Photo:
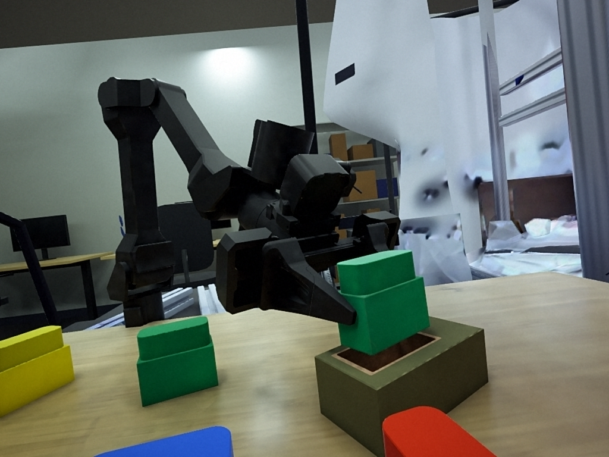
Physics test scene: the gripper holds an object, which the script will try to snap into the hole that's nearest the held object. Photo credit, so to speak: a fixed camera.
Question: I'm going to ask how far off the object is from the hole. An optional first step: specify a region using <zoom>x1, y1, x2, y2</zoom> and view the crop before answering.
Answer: <zoom>310, 230, 510, 430</zoom>
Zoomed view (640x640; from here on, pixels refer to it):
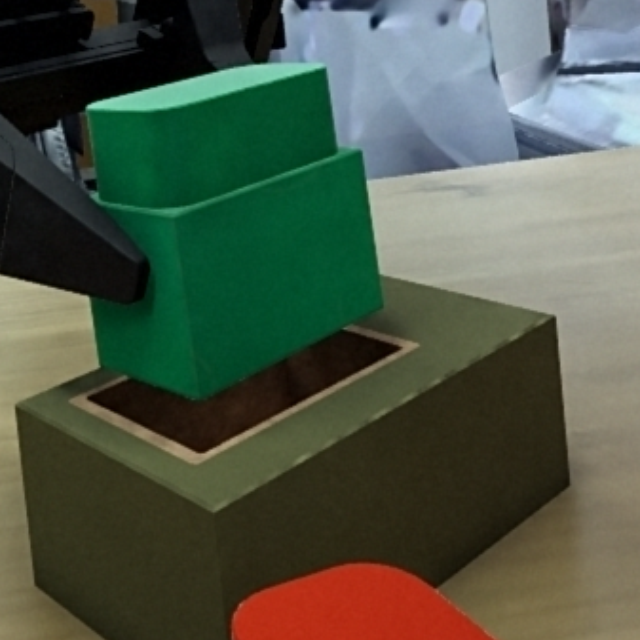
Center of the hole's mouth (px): (247, 372)
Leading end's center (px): (244, 335)
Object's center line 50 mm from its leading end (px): (214, 120)
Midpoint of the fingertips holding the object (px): (252, 244)
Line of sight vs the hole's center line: 66 degrees
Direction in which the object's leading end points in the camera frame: [0.14, 0.99, 0.01]
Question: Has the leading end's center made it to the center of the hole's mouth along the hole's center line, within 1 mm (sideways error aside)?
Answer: No
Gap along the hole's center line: 9 mm
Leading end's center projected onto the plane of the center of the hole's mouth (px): (248, 373)
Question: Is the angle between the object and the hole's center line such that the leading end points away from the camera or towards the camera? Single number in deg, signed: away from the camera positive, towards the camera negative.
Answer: -1
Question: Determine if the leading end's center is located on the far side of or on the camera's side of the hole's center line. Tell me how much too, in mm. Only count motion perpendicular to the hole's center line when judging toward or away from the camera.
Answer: Camera's side, 1 mm
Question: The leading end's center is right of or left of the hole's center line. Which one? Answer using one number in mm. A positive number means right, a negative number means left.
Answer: 0
